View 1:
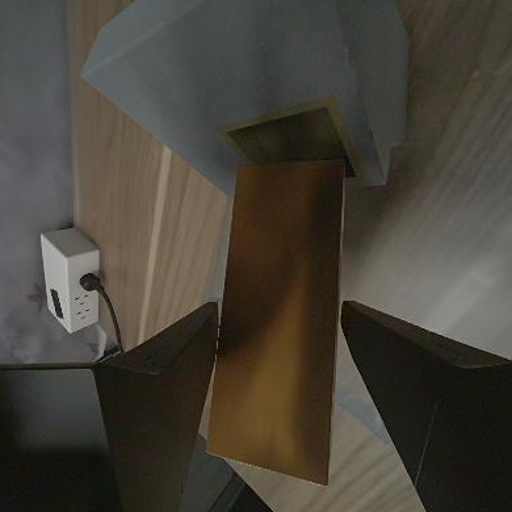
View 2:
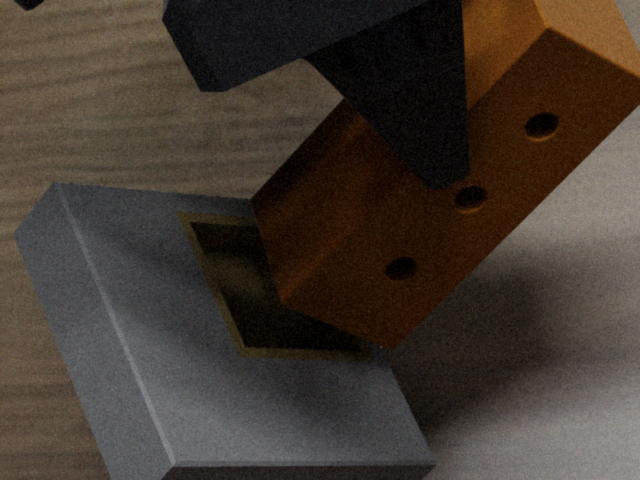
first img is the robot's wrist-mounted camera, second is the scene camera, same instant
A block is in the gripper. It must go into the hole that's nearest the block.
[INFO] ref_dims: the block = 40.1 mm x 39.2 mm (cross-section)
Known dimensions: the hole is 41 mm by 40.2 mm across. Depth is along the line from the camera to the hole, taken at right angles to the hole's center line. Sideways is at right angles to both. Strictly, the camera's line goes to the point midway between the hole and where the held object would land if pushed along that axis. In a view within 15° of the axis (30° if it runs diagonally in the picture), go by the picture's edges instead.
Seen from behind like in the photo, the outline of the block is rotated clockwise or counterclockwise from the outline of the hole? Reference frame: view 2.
clockwise

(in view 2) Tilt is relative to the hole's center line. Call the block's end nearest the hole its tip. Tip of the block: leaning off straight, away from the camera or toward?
Toward

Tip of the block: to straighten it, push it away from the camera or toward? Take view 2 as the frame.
Away

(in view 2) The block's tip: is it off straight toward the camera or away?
Toward, by 8°.

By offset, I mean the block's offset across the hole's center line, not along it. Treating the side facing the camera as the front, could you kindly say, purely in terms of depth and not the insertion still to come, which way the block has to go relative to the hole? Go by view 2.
Toward the front

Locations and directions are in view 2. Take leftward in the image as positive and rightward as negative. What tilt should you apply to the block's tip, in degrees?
-2°

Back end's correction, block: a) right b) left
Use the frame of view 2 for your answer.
b

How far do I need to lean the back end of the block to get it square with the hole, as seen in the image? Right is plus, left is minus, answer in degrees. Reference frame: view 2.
-2°

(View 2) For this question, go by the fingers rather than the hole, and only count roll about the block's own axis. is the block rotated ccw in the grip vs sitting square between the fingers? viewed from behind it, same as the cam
yes

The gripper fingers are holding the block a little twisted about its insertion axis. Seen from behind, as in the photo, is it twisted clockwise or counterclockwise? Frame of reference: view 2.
Counterclockwise

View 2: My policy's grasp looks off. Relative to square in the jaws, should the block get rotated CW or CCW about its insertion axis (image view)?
CW

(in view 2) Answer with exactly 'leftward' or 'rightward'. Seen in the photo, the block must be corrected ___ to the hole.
leftward

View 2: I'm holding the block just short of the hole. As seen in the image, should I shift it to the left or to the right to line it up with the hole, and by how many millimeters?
To the left, 6.8 mm

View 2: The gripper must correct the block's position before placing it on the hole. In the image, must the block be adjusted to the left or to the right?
To the left
